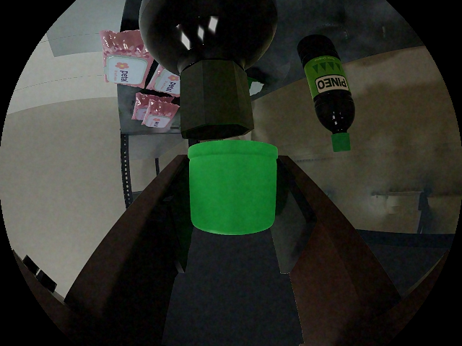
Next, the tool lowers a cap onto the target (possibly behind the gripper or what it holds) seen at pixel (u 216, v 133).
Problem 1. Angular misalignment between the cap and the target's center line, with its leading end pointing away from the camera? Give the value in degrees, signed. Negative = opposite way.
3.7
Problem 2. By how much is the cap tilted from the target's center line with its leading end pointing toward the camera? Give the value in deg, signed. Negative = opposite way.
-3.7
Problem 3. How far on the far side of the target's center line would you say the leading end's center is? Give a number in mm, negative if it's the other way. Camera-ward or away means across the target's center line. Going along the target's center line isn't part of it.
2.2
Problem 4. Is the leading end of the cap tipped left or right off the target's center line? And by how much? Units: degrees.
5.8° right
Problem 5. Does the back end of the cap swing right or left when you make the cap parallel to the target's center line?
Right
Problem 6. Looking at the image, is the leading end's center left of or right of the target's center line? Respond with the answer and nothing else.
Right
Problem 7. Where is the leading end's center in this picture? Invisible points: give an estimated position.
(232, 150)
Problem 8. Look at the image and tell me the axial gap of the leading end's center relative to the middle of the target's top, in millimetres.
5.9
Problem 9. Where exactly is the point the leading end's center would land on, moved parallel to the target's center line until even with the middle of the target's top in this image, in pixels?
(231, 133)
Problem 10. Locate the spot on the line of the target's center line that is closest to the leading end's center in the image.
(218, 150)
